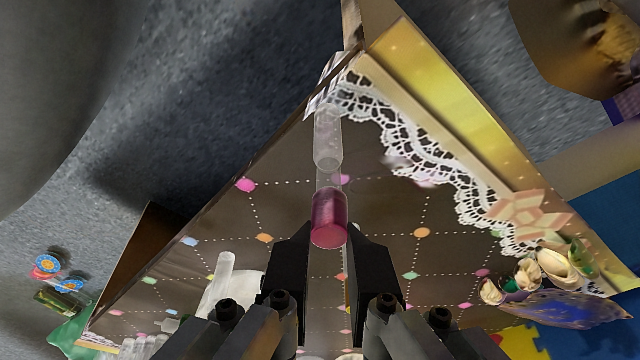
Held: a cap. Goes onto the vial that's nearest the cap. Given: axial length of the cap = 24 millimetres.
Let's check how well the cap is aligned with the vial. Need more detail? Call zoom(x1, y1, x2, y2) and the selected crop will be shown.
zoom(290, 170, 390, 270)
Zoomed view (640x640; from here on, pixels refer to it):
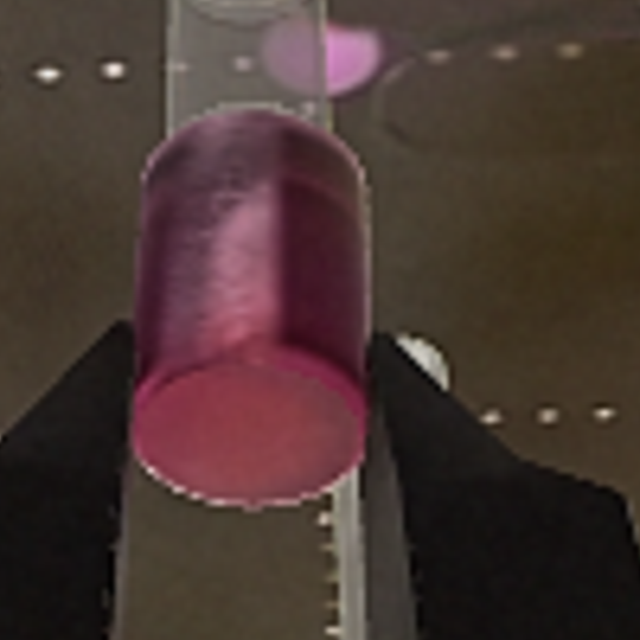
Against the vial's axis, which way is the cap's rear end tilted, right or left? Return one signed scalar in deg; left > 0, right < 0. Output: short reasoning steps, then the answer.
Leading end at [253, 191]
20 mm back along its center line: [249, 397]
If it were straight, that would be at [257, 407]
The difference has a component of 8.2 px left
At about 14.69 px/mm, that's 8.2 / 14.69 = 0.6 mm
Its rear end leans asin(0.6 / 20) = 2° that way, so its leading end points right
Final answer: 2
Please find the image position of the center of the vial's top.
[249, 159]
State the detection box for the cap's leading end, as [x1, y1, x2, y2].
[142, 108, 365, 269]
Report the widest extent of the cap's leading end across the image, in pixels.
224
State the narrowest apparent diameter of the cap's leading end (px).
160
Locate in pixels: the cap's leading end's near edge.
[252, 108]
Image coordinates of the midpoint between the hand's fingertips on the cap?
[247, 353]
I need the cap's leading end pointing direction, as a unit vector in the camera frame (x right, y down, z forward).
[0.04, -0.66, 0.75]
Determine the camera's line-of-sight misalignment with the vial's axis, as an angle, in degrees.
47
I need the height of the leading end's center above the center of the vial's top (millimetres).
3.2
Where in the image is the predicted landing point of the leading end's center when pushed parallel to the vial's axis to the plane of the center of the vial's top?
[253, 160]
